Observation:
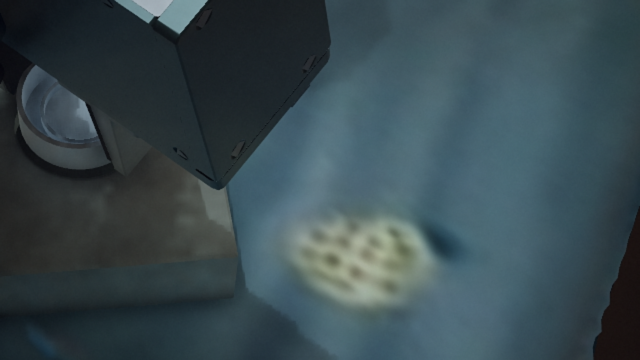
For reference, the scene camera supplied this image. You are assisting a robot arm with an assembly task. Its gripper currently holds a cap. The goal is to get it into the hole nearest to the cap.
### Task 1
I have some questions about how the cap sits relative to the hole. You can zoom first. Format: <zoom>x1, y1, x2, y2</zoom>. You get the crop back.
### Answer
<zoom>0, 20, 280, 300</zoom>
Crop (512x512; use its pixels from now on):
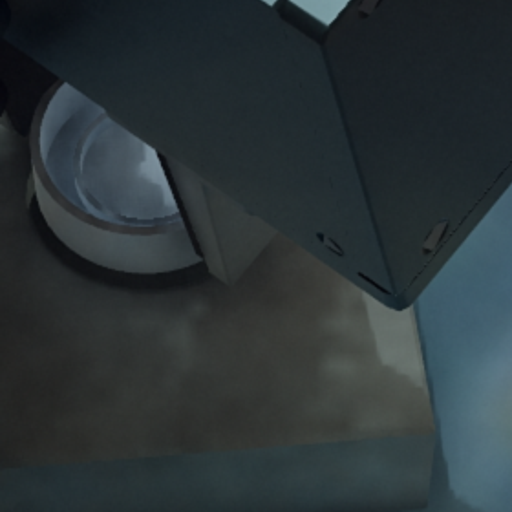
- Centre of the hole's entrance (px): (145, 196)
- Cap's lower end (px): (148, 179)
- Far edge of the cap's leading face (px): (150, 84)
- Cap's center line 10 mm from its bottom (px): (145, 144)
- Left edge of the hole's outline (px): (26, 192)
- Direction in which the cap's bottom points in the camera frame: [-0.04, 0.50, 0.86]
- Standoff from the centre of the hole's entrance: 3.4 mm
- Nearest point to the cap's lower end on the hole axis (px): (145, 182)
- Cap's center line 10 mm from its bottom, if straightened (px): (150, 137)
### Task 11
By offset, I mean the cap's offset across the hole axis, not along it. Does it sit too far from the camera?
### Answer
Yes.
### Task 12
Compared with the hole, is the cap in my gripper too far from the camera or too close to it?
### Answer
It's too far from the camera.
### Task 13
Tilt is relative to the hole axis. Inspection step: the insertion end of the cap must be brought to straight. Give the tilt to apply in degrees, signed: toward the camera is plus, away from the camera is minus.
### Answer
7°
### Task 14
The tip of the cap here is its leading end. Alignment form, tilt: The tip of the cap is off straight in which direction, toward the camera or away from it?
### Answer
The tip is off straight by 7° away from the camera.
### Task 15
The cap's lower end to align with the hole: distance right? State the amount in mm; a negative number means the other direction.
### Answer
-0.5
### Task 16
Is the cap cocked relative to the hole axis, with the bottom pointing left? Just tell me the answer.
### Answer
No
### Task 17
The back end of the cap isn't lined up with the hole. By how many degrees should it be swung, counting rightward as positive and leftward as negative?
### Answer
+4°
